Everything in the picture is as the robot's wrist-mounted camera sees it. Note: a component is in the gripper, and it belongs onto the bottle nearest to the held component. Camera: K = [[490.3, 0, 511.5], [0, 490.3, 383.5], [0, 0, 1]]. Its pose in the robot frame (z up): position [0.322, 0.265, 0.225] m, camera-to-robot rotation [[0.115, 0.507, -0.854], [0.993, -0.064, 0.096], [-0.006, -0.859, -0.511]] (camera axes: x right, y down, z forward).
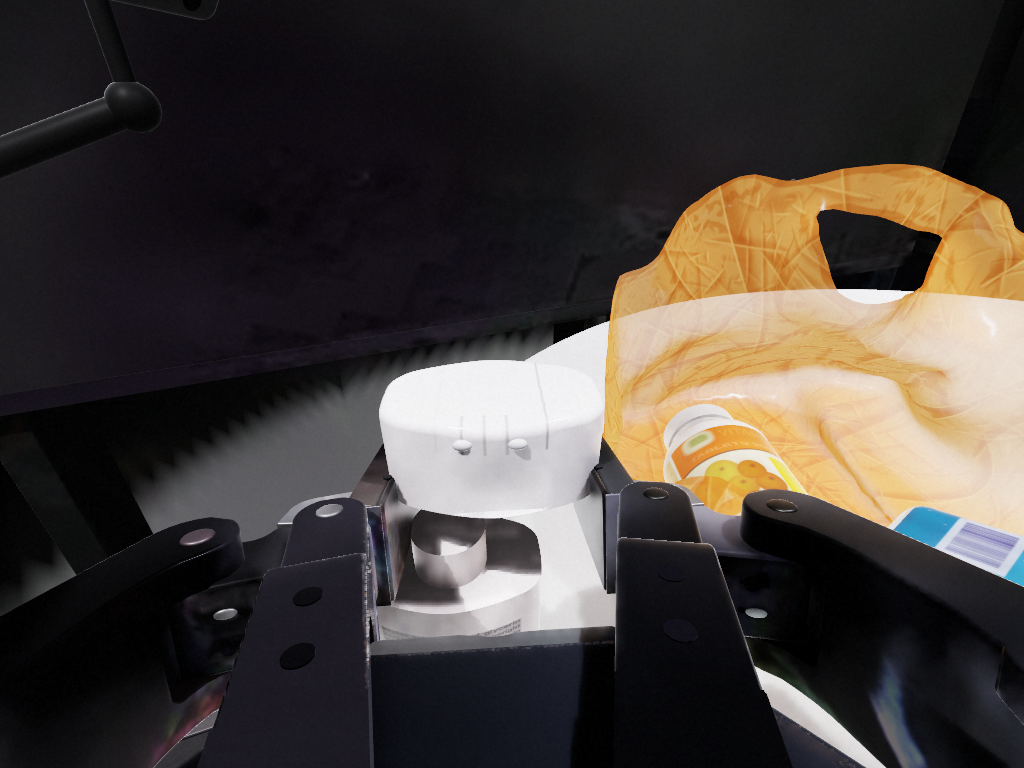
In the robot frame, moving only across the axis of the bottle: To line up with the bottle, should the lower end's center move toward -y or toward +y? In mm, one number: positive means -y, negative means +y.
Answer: 12
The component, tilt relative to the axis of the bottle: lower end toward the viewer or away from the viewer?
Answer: Toward
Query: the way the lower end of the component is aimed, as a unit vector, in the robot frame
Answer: [0.04, -0.01, -1.00]
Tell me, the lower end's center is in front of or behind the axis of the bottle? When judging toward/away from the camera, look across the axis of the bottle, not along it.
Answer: Behind
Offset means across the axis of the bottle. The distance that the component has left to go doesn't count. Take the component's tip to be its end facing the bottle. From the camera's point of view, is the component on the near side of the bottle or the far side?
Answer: The far side.
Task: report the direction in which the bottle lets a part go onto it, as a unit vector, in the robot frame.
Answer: [0.00, 0.00, -1.00]
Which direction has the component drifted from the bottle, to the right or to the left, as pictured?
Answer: It has drifted to the right.
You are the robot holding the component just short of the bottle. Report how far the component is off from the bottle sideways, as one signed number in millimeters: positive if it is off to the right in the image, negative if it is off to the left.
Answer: +12 mm
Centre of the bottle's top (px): (447, 525)
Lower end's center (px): (494, 470)
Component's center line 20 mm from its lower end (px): (492, 394)
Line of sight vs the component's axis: 52 degrees
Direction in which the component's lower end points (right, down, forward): [0.00, 0.88, 0.47]
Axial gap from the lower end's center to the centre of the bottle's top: 15 mm
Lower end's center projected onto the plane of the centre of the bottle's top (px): (496, 517)
